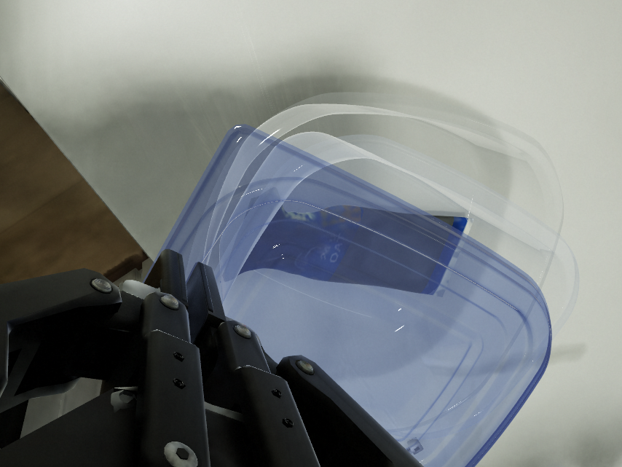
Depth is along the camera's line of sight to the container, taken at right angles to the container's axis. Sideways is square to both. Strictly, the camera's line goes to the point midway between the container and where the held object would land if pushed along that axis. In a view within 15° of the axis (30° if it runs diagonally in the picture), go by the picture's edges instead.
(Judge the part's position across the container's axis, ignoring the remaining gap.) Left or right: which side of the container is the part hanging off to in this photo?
left
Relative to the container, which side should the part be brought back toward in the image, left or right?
Right
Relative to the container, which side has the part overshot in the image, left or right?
Left
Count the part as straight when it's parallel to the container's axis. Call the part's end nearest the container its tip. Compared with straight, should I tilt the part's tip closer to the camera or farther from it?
Closer to the camera.
